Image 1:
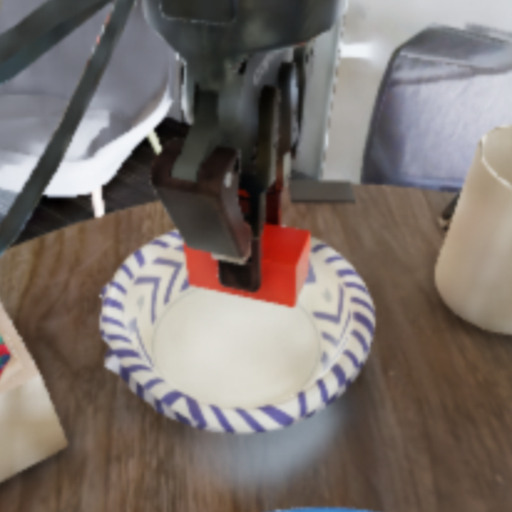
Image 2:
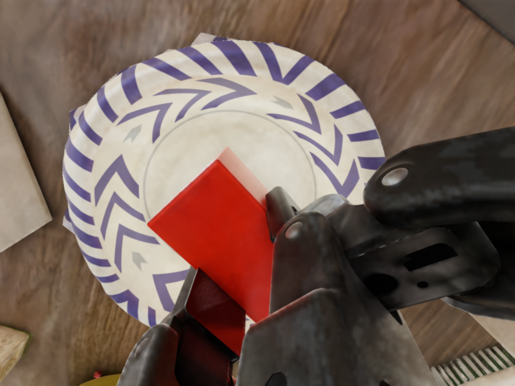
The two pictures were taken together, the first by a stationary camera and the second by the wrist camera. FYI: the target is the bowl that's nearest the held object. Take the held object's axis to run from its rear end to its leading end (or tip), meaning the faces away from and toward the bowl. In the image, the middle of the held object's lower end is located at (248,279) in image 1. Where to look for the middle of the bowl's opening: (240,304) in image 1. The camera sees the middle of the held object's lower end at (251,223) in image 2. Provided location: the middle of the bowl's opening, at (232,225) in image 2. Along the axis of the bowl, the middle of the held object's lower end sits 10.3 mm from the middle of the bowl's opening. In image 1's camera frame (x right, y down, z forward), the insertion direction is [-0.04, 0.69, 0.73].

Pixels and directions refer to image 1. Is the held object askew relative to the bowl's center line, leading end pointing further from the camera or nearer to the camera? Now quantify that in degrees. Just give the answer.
Nearer, 2 degrees

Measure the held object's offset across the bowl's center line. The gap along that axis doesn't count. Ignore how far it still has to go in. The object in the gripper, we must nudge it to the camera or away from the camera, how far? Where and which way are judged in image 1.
To the camera, 9.6 mm.

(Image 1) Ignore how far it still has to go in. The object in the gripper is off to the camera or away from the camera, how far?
Away from the camera, 9.6 mm.
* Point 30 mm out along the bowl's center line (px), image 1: (241,265)
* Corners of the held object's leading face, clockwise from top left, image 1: (207,252), (308,272), (294,309), (188,285)
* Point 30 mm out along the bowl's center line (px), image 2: (229,264)
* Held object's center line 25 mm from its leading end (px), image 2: (252,254)
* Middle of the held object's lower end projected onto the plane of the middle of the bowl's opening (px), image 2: (251,212)
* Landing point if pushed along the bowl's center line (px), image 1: (248,292)

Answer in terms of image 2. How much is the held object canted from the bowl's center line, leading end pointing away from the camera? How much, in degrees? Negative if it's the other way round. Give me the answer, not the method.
3

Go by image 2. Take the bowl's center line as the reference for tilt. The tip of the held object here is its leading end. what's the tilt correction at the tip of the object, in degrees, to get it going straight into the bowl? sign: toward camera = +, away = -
+3°
